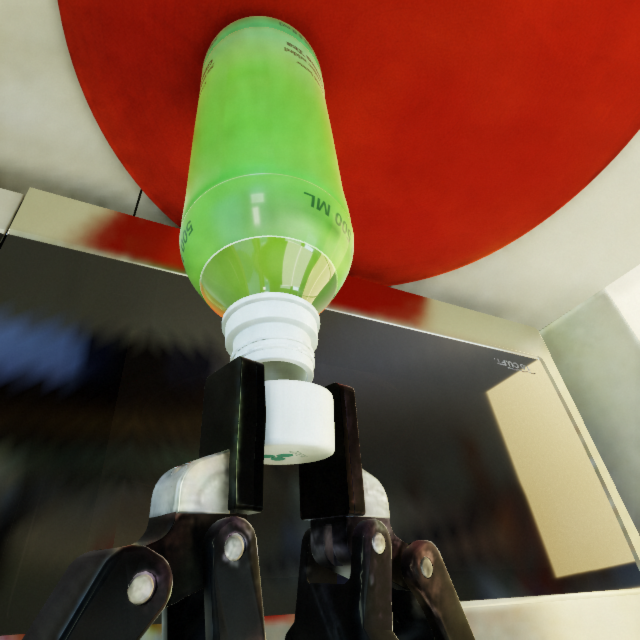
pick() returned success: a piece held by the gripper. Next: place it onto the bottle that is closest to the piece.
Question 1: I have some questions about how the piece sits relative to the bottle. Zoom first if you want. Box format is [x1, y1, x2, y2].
[180, 290, 380, 490]
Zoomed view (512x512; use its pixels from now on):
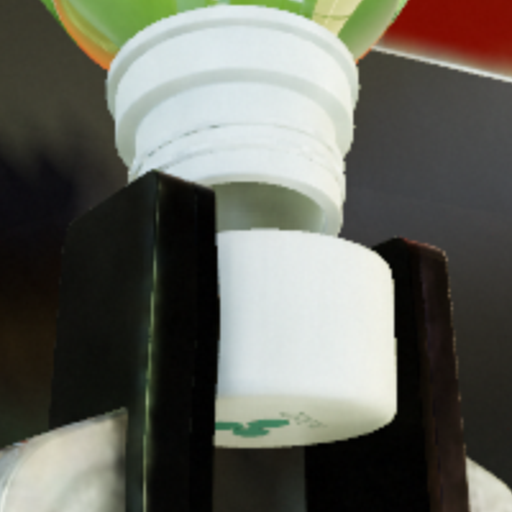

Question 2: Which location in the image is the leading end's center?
[263, 271]

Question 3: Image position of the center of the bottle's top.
[239, 229]

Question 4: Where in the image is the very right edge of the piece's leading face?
[390, 270]

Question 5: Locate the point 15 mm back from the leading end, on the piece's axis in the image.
[261, 402]

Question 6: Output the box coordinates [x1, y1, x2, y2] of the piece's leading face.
[132, 225, 390, 309]

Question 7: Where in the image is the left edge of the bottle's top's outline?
[132, 235]

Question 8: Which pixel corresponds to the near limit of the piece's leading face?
[261, 225]

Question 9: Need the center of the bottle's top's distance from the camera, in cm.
13.6 cm

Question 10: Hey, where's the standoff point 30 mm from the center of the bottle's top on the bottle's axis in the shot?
[247, 482]

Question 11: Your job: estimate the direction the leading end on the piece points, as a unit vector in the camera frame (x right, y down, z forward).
[-0.03, -0.88, 0.47]

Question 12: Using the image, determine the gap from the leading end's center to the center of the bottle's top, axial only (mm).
5.9 mm

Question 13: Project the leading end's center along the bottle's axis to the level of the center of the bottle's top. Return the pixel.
[260, 227]

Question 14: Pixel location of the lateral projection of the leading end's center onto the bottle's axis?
[240, 273]

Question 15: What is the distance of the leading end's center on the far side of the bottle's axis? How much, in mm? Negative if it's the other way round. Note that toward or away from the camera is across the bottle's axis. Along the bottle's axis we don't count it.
-0.2

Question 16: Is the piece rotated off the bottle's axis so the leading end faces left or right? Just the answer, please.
right

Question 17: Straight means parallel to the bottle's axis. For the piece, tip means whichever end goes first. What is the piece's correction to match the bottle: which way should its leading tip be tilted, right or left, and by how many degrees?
Left, 3 degrees

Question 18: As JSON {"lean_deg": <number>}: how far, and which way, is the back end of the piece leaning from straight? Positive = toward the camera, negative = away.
{"lean_deg": -9}

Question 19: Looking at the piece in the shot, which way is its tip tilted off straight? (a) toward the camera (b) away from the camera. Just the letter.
a

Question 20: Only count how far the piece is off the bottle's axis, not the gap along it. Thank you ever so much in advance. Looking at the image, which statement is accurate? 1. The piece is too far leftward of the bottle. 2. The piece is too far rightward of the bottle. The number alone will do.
2

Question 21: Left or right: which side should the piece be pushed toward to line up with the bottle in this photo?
left

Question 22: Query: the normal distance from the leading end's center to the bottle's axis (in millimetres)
2.6 mm
